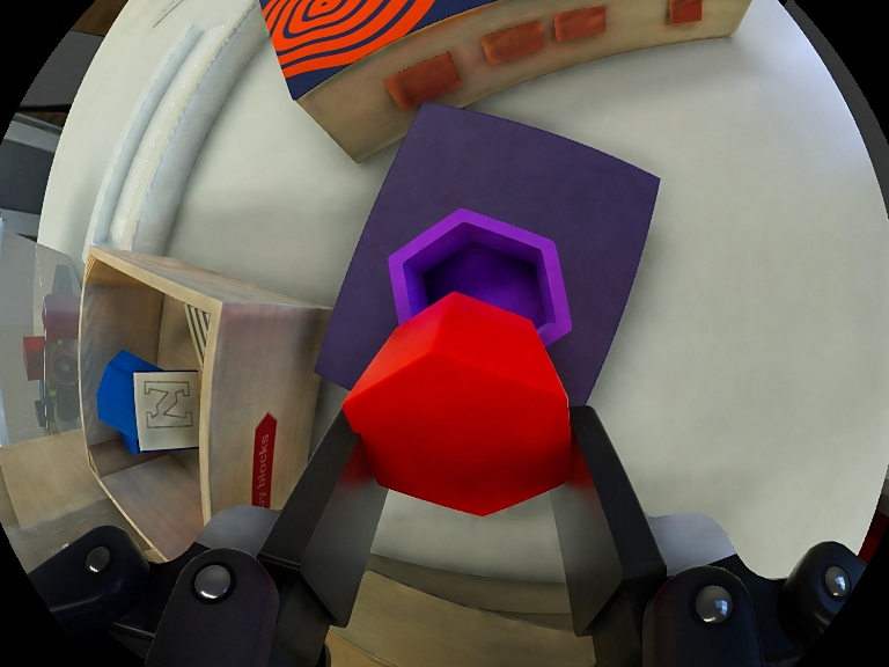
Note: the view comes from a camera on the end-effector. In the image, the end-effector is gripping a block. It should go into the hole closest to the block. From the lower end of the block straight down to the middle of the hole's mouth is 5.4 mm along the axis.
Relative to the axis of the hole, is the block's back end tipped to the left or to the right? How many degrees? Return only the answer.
4.7 degrees right
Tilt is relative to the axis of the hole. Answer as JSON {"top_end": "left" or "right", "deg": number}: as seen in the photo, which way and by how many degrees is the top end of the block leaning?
{"top_end": "right", "deg": 4.7}
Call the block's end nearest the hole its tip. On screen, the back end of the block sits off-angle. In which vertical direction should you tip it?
Up
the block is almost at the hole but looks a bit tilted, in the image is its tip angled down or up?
its tip is angled up.
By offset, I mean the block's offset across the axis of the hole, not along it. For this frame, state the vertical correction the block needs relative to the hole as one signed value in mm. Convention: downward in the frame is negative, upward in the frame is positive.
+17.5 mm
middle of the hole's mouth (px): (477, 291)
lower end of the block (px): (470, 354)
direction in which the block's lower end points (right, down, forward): [0.10, -0.33, 0.94]
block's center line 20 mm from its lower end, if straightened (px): (459, 363)
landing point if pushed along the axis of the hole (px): (472, 353)
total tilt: 18.3 degrees
